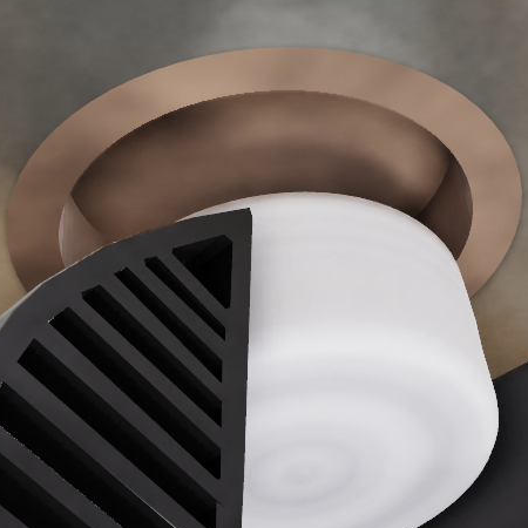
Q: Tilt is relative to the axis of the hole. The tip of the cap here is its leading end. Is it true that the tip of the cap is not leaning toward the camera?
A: Yes
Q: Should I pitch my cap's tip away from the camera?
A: No.
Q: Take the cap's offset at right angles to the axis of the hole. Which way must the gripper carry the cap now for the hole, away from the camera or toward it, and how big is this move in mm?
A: Toward the camera, 8 mm.
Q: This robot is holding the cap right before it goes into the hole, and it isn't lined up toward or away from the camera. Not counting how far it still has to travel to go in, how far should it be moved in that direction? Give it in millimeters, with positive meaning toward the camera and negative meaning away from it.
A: +8 mm
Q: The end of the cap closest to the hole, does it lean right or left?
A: It leans left.
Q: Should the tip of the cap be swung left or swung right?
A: It should be swung right.
